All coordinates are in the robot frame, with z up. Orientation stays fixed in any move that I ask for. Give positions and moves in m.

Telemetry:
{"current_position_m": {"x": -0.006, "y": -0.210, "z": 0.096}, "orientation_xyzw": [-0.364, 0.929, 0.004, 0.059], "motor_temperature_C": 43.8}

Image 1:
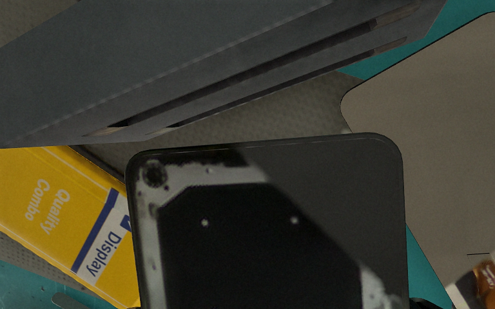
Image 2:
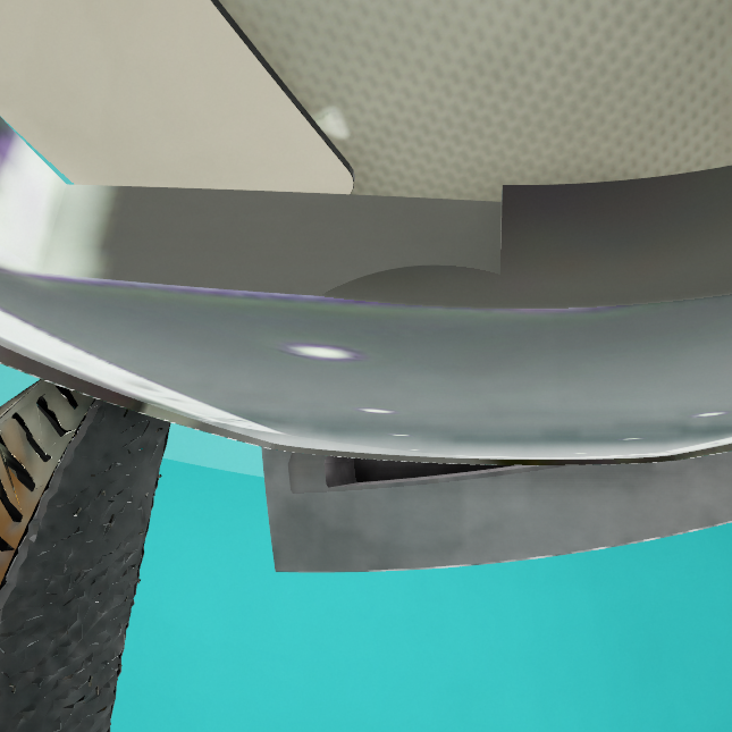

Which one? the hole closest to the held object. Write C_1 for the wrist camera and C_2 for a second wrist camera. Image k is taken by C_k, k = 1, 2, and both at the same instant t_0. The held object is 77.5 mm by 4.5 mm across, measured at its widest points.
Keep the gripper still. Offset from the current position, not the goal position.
{"x": 0.000, "y": 0.000, "z": 0.000}
